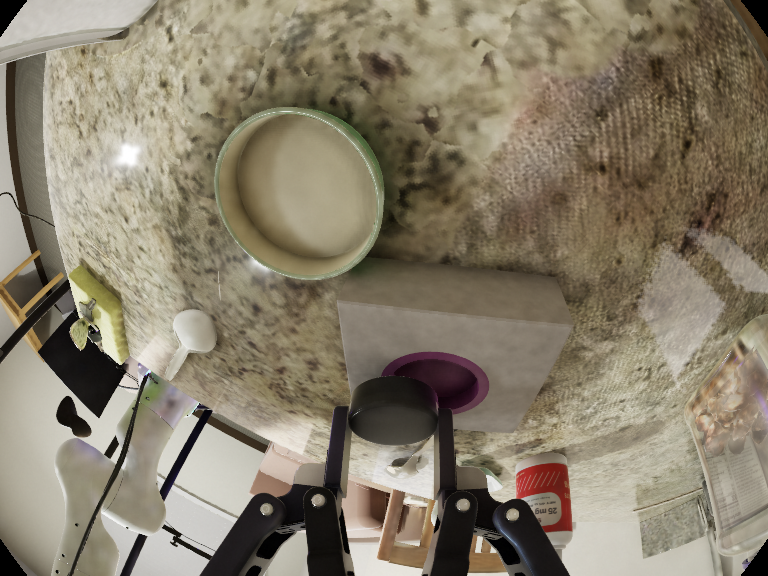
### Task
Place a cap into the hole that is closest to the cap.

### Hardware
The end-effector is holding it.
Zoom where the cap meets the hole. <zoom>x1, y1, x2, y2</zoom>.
<zoom>290, 240, 570, 520</zoom>
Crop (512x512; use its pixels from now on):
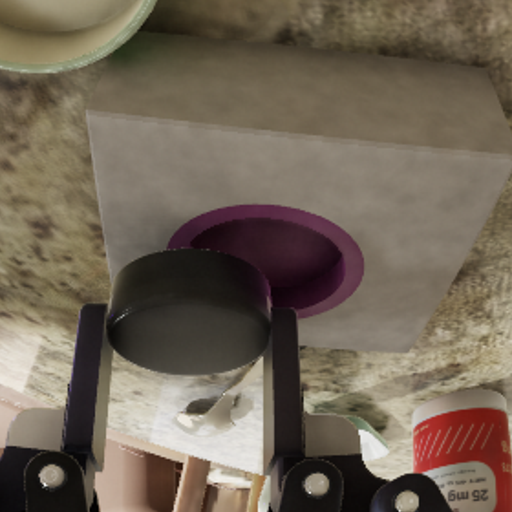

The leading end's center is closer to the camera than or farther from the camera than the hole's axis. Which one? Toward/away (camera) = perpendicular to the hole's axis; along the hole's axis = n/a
Farther

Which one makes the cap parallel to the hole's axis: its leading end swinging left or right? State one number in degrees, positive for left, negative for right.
-8

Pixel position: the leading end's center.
(190, 294)

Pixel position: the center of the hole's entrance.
(264, 270)

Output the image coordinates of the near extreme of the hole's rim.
(275, 218)

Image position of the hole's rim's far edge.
(254, 311)

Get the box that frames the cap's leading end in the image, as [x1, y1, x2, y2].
[111, 247, 270, 332]

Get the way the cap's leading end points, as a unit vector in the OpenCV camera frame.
[0.04, -0.59, 0.81]

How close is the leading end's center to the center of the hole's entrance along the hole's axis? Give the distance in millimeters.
8.1 mm

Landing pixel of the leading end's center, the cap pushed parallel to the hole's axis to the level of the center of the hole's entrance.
(195, 269)
